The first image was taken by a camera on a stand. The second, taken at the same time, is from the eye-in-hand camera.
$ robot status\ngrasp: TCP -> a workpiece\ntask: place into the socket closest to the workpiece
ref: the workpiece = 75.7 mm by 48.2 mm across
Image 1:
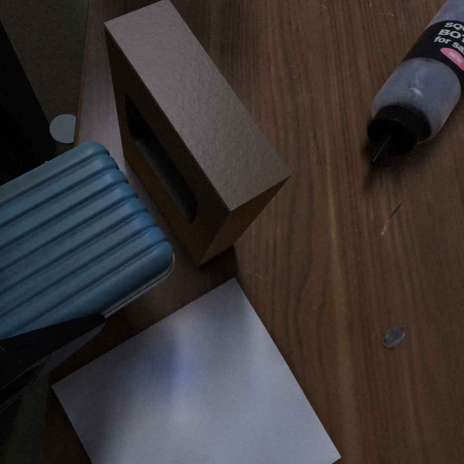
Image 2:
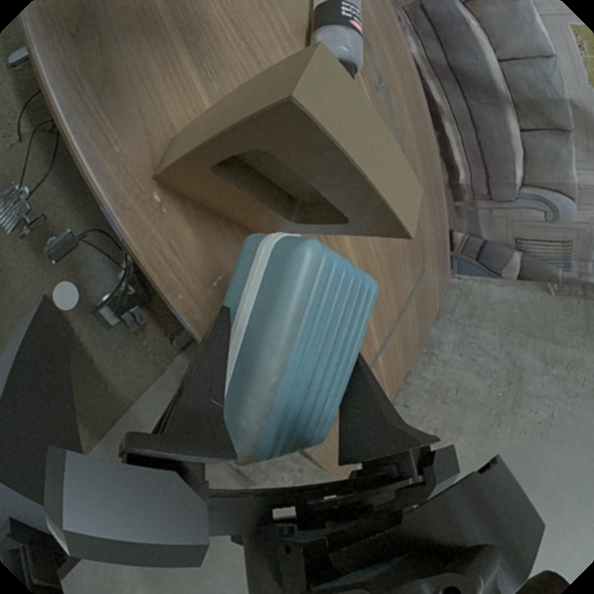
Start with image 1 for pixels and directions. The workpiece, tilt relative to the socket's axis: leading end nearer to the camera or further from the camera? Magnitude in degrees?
Nearer, 2 deg

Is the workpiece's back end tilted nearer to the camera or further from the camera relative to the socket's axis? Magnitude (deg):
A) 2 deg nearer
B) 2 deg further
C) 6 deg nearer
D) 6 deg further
B

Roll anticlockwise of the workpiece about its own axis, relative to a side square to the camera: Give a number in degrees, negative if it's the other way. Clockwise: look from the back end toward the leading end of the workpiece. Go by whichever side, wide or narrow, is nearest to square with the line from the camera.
16

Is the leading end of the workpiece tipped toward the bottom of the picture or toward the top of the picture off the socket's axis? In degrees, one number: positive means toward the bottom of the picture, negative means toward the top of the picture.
-2

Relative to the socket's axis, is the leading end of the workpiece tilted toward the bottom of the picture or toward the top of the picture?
Up

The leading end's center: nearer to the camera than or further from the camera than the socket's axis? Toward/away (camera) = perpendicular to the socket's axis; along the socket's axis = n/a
Nearer

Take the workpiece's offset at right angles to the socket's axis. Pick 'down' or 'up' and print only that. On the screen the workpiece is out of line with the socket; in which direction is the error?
down

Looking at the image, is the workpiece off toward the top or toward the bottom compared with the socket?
It's off toward the bottom of the image.
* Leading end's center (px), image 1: x=143, y=206
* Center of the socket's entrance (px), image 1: x=159, y=163
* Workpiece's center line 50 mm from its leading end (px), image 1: x=54, y=258
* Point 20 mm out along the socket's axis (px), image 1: x=130, y=179
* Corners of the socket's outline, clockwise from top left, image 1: x=122, y=86, x=200, y=203, x=191, y=228, x=128, y=132
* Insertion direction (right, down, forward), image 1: [0.81, -0.50, 0.30]
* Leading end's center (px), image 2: x=320, y=253
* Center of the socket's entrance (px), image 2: x=282, y=194
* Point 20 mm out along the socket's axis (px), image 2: x=270, y=226
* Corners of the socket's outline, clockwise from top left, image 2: x=204, y=168, x=260, y=144, x=355, y=224, x=294, y=224
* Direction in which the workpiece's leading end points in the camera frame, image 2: [0.31, -0.95, 0.03]
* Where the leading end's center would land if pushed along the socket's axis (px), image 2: x=333, y=212
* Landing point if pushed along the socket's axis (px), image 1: x=183, y=183

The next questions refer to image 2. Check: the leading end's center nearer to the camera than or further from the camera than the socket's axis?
Further

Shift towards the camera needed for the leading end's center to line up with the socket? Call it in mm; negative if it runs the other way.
2.3
